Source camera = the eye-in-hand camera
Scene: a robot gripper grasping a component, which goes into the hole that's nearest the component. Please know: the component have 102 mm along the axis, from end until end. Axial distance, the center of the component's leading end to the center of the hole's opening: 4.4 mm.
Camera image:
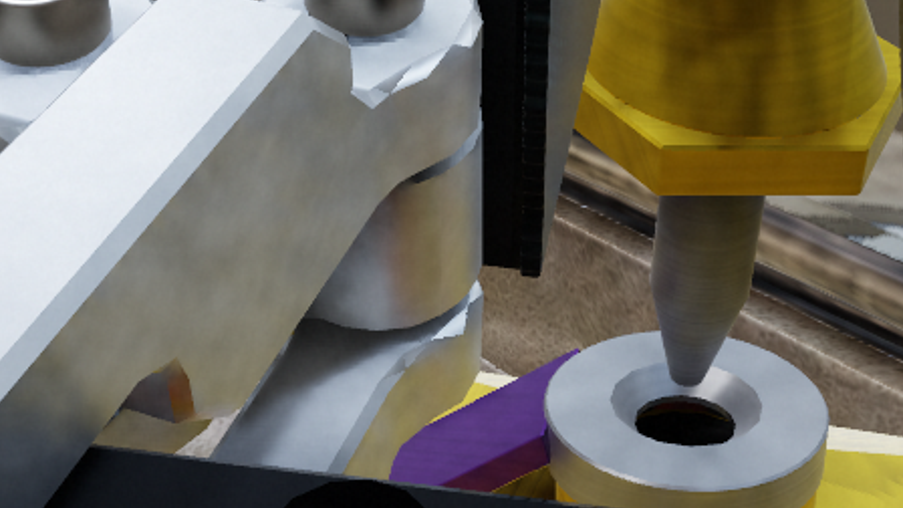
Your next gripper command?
Swing the component's rear end 3 degrees to the left and 10 degrees further from the camera, pivoting on its bottom. Move the component 2 mm further from the camera. Then slide it straight in.
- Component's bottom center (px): [686, 374]
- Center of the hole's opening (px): [686, 402]
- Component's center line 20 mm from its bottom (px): [709, 217]
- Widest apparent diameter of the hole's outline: 139 px
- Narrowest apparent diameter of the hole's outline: 76 px
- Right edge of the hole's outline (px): [756, 408]
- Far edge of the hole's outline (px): [688, 365]
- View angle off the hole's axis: 57 degrees
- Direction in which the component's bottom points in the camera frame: [-0.07, 0.85, 0.52]
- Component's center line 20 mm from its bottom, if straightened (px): [698, 199]
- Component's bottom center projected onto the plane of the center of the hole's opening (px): [684, 410]
